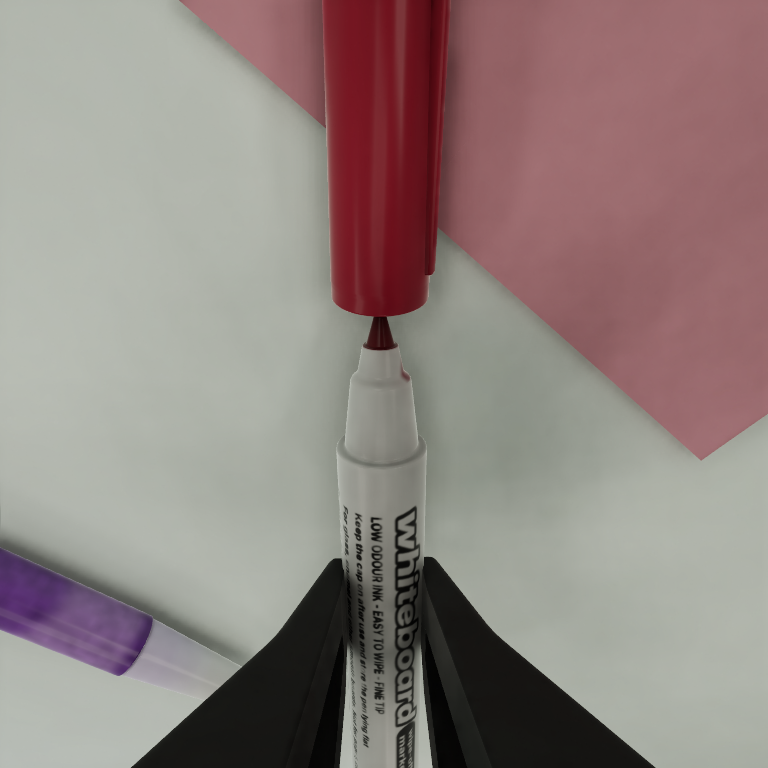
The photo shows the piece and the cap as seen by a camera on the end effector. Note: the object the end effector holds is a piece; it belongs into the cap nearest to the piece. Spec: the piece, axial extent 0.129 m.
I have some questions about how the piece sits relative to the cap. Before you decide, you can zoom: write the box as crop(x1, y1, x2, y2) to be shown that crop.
crop(260, 220, 490, 450)
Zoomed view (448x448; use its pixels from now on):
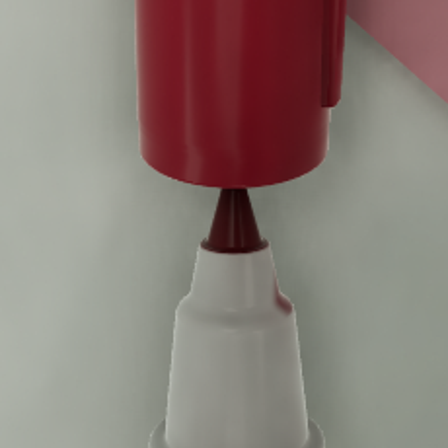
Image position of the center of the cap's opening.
(233, 148)
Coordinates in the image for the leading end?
(233, 173)
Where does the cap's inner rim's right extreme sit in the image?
(317, 148)
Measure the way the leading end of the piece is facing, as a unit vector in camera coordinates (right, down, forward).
[-0.01, -0.93, -0.38]
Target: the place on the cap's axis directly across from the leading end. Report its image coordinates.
(233, 173)
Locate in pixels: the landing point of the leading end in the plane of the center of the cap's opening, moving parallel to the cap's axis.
(233, 148)
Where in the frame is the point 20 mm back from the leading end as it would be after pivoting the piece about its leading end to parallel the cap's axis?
(233, 367)
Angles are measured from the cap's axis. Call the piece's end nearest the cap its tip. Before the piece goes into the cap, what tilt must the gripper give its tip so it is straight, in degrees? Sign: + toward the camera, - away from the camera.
+11°
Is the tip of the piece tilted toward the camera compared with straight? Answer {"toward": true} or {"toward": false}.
{"toward": false}
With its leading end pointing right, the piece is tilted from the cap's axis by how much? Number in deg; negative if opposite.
-1
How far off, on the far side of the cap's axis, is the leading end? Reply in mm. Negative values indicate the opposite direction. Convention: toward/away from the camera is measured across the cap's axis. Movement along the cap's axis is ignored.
0.0
